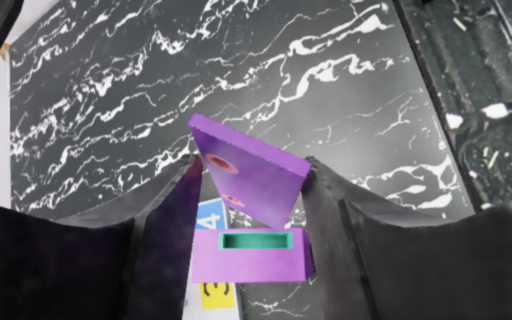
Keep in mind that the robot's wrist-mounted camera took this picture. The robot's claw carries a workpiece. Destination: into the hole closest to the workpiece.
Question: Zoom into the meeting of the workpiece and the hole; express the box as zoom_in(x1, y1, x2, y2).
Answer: zoom_in(170, 120, 320, 270)
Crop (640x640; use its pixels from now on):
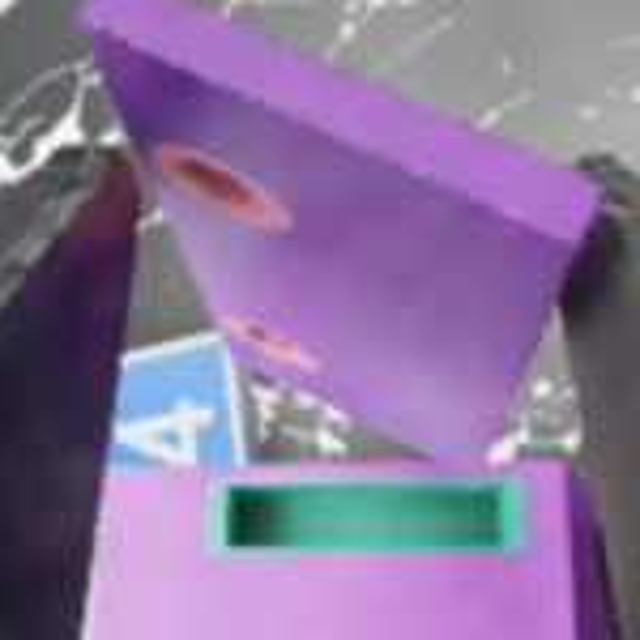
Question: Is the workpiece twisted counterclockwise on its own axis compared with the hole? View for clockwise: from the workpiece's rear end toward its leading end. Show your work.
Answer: Across its leading end, its midline runs from (237, 343) to (485, 463)
Matched to the hole, that would run from (221, 404) to (497, 400)
So it's rolled about 27° clockwise
Answer: No
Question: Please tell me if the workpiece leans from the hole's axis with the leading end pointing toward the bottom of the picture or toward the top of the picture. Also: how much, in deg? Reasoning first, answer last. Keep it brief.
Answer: Leading end at (359, 402)
50 mm back along its center line: (353, 331)
If it were straight, that would be at (354, 332)
The difference has a component of 1.0 px toward the top of the picture
At about 7.01 px/mm, that's 1.0 / 7.01 = 0.1 mm
Its rear end leans asin(0.1 / 50) = 0° that way
Answer: 0 degrees
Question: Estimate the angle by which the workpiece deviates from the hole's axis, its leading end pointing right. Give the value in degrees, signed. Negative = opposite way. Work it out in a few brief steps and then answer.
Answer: Leading end at (359, 402)
50 mm back along its center line: (353, 331)
If it were straight, that would be at (354, 332)
The difference has a component of 1.1 px left
At about 7.17 px/mm, that's 1.1 / 7.17 = 0.2 mm
Its rear end leans asin(0.2 / 50) = 0° that way
Answer: 0
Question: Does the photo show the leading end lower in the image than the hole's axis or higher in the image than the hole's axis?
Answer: Higher
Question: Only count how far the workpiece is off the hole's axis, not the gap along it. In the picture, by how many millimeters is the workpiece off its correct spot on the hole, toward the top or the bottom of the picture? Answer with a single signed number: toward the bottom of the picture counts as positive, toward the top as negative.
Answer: -15.0 mm
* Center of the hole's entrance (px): (365, 514)
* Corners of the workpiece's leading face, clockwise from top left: (245, 328), (493, 447), (478, 479), (229, 358)
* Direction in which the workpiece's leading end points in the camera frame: [0.01, 0.36, 0.93]
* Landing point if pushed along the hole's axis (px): (361, 437)
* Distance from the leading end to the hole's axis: 15.0 mm
